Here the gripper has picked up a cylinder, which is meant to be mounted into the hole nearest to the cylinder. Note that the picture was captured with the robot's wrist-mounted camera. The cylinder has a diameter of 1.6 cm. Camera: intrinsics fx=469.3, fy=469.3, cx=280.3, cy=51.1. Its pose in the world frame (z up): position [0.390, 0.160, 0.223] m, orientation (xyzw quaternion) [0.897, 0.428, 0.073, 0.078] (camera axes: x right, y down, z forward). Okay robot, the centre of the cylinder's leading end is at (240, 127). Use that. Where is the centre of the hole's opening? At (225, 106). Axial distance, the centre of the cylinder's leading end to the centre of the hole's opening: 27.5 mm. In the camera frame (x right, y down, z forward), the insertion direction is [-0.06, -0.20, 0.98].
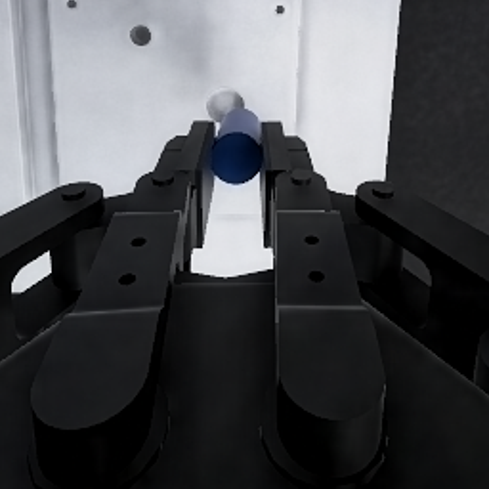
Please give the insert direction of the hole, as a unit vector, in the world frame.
[0.00, 0.00, -1.00]
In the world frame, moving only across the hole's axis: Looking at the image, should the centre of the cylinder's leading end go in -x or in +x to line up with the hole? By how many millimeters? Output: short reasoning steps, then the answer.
Move right ≈ -7.6 mm, along [0.71, 0.70, 0.00]
Move away from the camera ≈ 0.8 mm, along [0.70, -0.71, 0.00]
x: -7.6 × 0.71 + 0.8 × 0.7 = -4.8 mm
Answer: -x, 4.8 mm
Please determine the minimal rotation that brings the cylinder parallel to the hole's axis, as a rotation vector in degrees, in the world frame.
[6, 8, 0]
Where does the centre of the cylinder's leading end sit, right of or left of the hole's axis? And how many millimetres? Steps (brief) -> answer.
Leading end at (240, 127), hole at (225, 106)
Gap along the axis ≈ 27.5 mm
Pushed straight in, it lands at (241, 106)
Its miss has a component of 16.5 px right
Scale that way ≈ 2.17 px/mm
Offset = 16.5 / 2.17 = 7.6 mm
Answer: right, 7.6 mm
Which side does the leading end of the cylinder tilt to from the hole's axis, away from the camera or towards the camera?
away
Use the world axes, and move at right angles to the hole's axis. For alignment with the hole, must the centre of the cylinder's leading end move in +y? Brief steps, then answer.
Move right ≈ -7.6 mm, along [0.71, 0.70, 0.00]
Move away from the camera ≈ 0.8 mm, along [0.70, -0.71, 0.00]
y: -7.6 × 0.7 + 0.8 × -0.71 = -5.9 mm
Answer: no
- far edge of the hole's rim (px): (223, 124)
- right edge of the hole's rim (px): (243, 108)
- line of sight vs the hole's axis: 18 degrees
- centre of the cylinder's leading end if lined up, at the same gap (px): (221, 127)
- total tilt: 10 degrees
